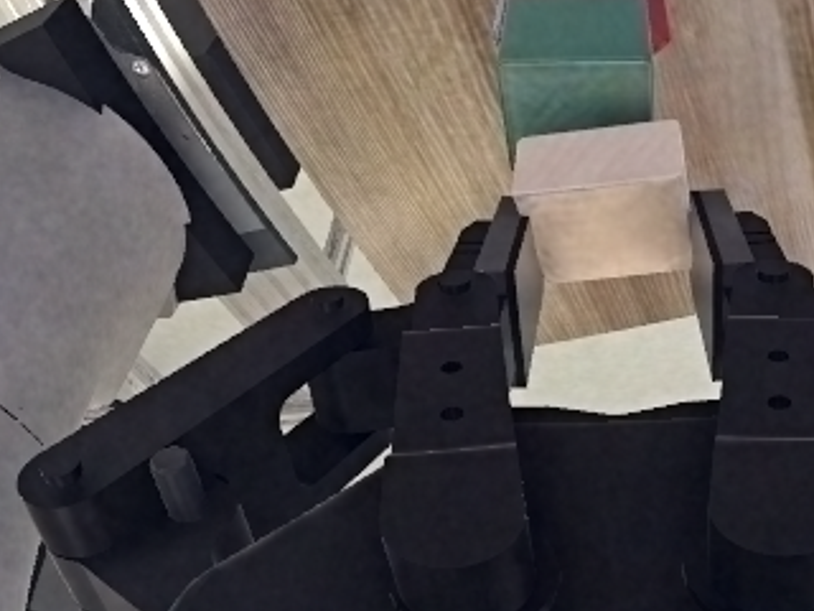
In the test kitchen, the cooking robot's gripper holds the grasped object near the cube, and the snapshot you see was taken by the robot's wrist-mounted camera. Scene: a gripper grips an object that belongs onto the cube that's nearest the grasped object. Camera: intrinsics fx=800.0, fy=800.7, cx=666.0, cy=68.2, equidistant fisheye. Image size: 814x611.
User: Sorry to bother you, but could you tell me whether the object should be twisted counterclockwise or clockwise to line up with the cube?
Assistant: Clockwise
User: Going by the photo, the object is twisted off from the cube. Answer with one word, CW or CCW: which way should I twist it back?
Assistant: CW
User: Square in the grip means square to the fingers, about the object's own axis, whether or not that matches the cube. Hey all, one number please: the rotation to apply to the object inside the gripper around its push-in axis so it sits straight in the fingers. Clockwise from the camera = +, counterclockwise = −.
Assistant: 8°
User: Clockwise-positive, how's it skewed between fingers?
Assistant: -8°
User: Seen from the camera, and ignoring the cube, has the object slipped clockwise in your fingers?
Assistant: No
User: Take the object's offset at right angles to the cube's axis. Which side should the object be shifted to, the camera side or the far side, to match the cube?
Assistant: The camera side, 8.1 mm.
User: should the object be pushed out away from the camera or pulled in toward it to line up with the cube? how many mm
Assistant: pulled in toward the camera, 8.1 mm
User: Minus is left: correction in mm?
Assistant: -6.0 mm
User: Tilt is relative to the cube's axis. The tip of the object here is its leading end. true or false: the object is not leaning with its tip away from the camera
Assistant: true
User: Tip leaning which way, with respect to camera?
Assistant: Toward the camera.
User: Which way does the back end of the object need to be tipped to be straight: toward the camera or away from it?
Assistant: The back end needs to be tipped toward the camera.
